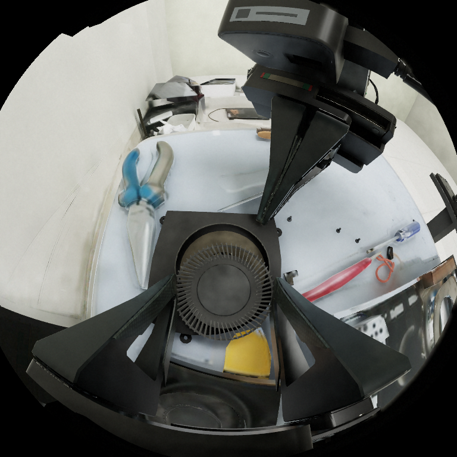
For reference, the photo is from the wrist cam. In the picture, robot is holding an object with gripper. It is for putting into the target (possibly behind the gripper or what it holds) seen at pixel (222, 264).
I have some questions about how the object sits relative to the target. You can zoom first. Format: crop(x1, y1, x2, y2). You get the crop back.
crop(90, 180, 330, 420)
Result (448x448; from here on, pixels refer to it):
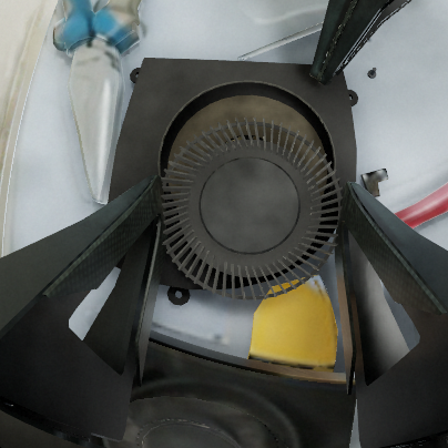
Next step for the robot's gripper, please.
Shift the object 1 mm left and 18 mm up in the image. Then push it straight in.
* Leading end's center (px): (249, 207)
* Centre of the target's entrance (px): (246, 157)
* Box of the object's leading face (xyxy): [159, 122, 341, 299]
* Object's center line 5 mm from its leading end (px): (249, 204)
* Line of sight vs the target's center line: 18.4 degrees
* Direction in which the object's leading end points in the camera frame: [-0.01, 0.50, 0.87]
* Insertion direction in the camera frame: [-0.01, 0.50, 0.87]
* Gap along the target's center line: 3 mm
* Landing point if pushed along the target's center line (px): (249, 208)
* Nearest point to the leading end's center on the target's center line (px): (246, 155)
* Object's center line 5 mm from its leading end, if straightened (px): (249, 204)
